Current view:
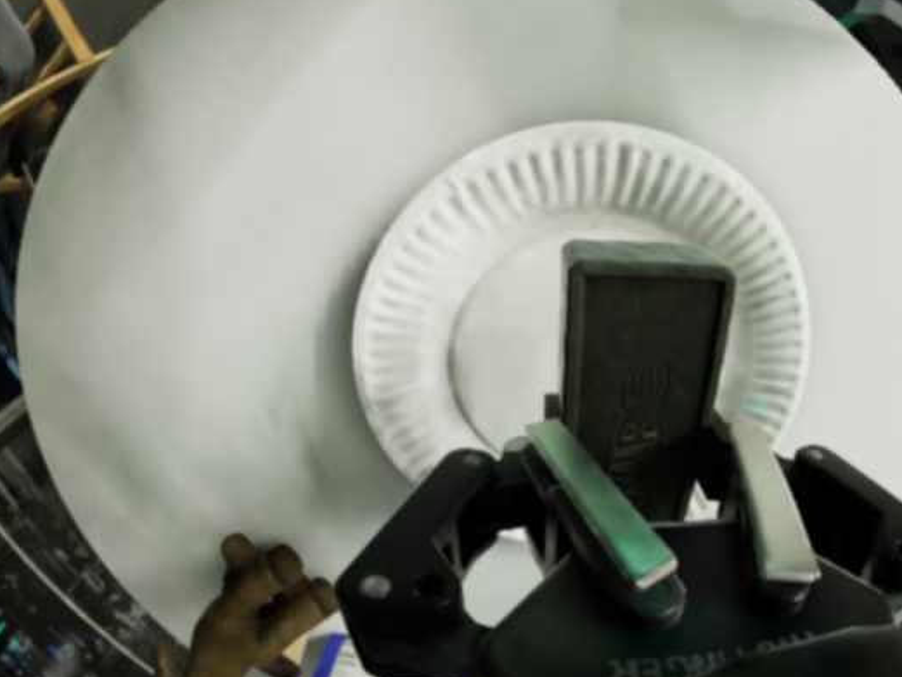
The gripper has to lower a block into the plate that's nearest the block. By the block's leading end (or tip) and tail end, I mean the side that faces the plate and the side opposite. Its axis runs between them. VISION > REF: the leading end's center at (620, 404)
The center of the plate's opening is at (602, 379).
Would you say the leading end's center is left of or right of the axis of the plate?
right
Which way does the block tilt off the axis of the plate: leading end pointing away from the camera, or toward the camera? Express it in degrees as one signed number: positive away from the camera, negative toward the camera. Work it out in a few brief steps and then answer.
Leading end at (620, 404)
30 mm back along its center line: (634, 452)
If it were straight, that would be at (634, 452)
The difference has a component of 0.0 px away from the camera
At about 2.36 px/mm, that's 0.0 / 2.36 = 0.0 mm
Its tail end leans asin(0.0 / 30) = 0° that way
Final answer: 0
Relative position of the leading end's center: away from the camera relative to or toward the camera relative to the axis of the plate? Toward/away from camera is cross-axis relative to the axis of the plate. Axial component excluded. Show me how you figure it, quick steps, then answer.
Leading end at (620, 404), plate at (602, 379)
Gap along the axis ≈ 41.1 mm
Pushed straight in, it lands at (606, 358)
Its miss has a component of 18.8 px toward the camera
Scale that way ≈ 1.91 px/mm
Offset = 18.8 / 1.91 = 9.8 mm
Final answer: toward
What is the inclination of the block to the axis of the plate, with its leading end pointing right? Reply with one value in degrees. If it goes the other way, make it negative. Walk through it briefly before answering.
Leading end at (620, 404)
30 mm back along its center line: (634, 452)
If it were straight, that would be at (634, 452)
The difference has a component of 0.1 px right
At about 3.04 px/mm, that's 0.1 / 3.04 = 0.0 mm
Its tail end leans asin(0.0 / 30) = 0° that way
Final answer: 0
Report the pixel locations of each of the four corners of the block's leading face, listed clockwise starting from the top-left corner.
(560, 237), (704, 244), (656, 519), (551, 522)
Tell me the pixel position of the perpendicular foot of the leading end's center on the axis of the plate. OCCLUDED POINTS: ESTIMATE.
(614, 428)
